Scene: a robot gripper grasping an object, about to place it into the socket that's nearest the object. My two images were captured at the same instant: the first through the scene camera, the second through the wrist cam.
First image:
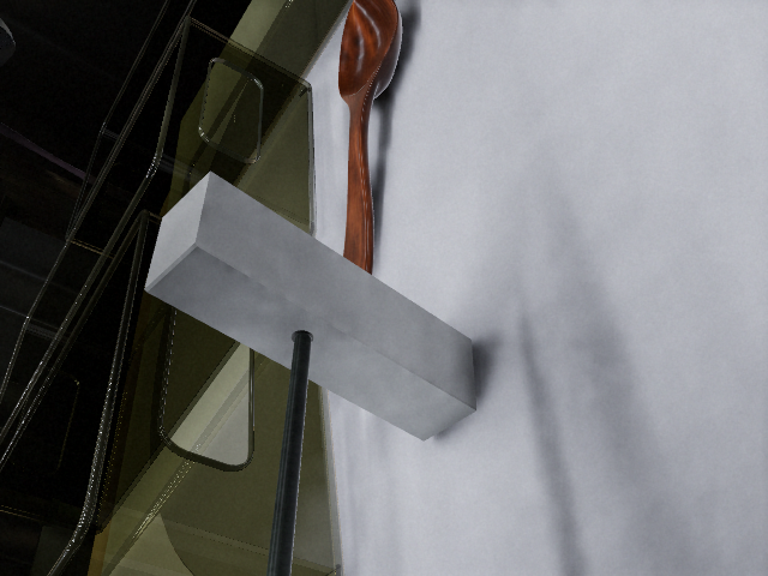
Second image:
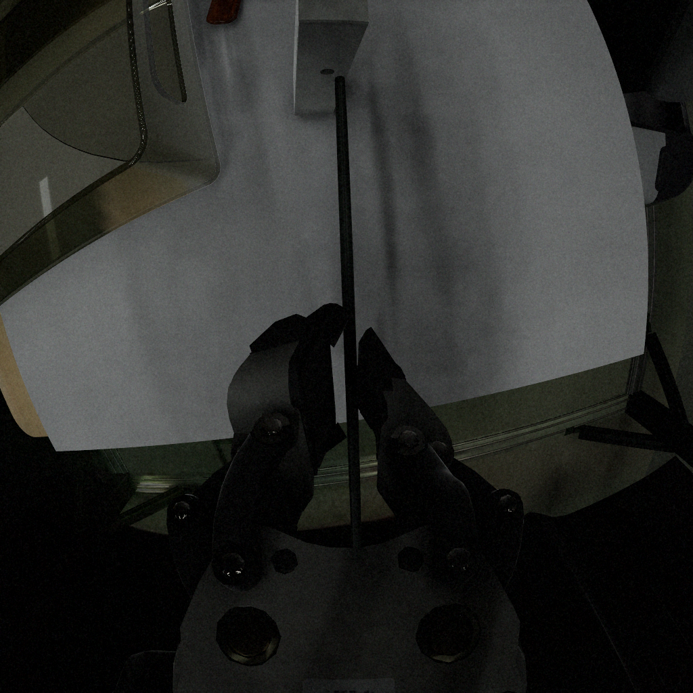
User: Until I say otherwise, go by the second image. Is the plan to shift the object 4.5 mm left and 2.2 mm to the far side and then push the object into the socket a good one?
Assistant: Yes. It's already straight, so go ahead.
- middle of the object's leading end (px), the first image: (303, 335)
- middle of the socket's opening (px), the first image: (302, 337)
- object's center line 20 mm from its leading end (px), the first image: (296, 407)
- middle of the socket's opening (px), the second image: (327, 71)
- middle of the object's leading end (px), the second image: (339, 76)
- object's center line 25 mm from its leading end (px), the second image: (342, 135)
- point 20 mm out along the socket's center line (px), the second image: (329, 117)
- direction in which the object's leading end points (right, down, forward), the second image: [-0.04, -0.95, -0.32]
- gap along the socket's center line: 3.6 mm
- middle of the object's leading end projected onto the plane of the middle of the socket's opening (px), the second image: (339, 68)
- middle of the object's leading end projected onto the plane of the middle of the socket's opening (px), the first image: (304, 323)
